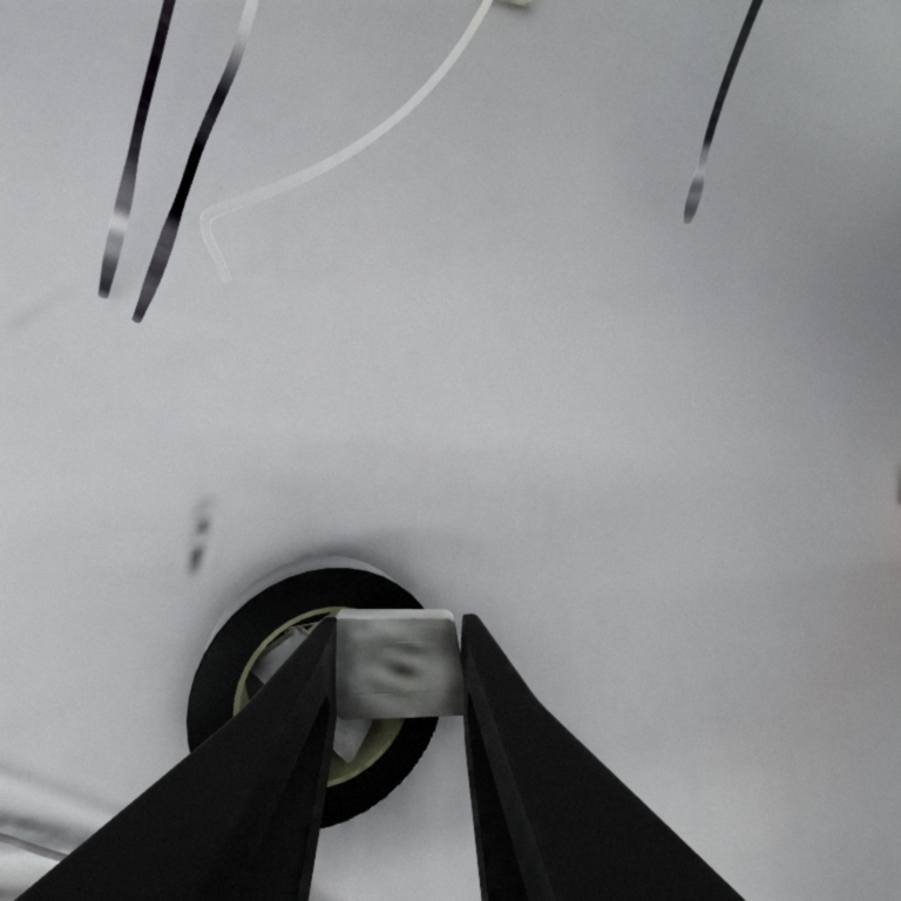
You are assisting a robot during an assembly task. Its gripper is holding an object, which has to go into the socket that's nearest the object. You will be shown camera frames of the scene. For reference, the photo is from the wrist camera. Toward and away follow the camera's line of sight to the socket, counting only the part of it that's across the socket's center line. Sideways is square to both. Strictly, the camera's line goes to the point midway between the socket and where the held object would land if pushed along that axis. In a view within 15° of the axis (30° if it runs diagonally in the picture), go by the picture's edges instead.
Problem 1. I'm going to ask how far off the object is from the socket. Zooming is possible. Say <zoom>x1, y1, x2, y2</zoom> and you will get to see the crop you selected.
<zoom>140, 370, 590, 820</zoom>
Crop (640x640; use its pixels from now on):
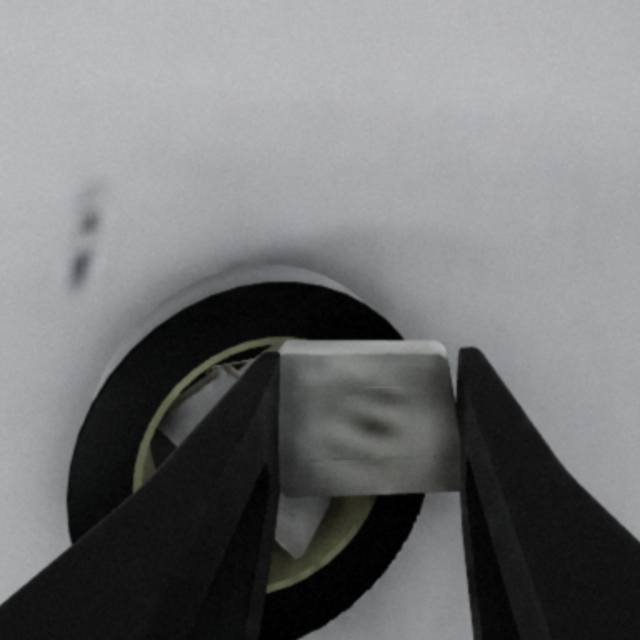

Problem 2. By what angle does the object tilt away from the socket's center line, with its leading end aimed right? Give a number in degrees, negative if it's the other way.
+14.9

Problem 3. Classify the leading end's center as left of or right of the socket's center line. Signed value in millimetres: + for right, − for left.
+17.9

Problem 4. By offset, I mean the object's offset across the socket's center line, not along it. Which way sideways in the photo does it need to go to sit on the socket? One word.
left

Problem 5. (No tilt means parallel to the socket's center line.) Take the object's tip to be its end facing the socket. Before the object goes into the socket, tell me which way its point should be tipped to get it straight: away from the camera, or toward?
Toward

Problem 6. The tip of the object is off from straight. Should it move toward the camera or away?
toward

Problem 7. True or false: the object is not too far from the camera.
True

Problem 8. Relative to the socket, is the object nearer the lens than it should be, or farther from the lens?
Nearer

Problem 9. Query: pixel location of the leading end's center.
[372, 403]

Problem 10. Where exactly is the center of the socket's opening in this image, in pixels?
[269, 463]

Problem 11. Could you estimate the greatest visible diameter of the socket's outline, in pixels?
263 px

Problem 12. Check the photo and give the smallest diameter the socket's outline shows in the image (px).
219 px

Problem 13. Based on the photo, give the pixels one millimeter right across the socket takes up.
6.9

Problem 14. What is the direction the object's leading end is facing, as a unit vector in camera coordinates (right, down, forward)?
[-0.07, 0.10, 0.99]

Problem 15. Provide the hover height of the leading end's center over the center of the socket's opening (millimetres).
6.9 mm

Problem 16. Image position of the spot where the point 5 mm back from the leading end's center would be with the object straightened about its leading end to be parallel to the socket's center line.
[381, 414]

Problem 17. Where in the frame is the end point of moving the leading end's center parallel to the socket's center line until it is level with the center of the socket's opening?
[362, 390]

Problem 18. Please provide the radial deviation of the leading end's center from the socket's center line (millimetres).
18.0 mm
